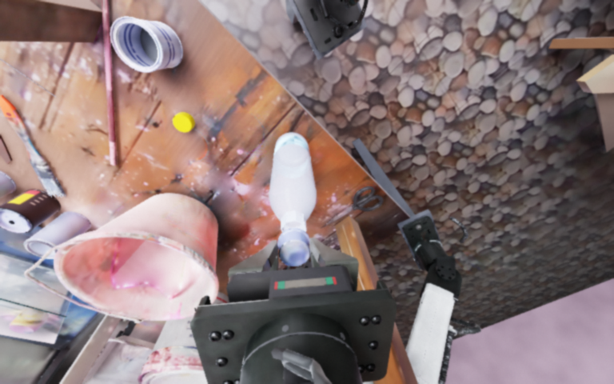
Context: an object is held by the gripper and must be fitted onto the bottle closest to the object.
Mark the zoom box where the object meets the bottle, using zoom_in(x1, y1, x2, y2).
zoom_in(240, 180, 340, 280)
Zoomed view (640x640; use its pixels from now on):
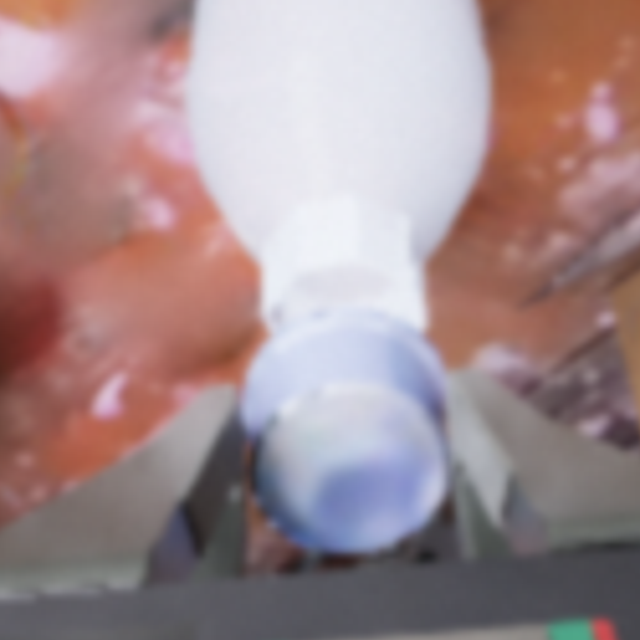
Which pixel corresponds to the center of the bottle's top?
[344, 317]
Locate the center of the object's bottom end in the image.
[346, 398]
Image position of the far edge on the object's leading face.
[349, 484]
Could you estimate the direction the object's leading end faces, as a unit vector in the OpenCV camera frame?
[-0.08, -0.34, 0.94]
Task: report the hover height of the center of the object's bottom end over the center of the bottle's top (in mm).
12.4
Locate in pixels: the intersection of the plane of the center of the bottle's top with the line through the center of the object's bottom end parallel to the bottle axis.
[345, 342]
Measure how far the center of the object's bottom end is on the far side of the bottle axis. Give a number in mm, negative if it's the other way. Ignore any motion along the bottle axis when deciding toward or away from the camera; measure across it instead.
5.7
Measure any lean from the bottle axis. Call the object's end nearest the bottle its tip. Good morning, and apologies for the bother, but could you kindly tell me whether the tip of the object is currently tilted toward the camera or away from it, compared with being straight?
Away
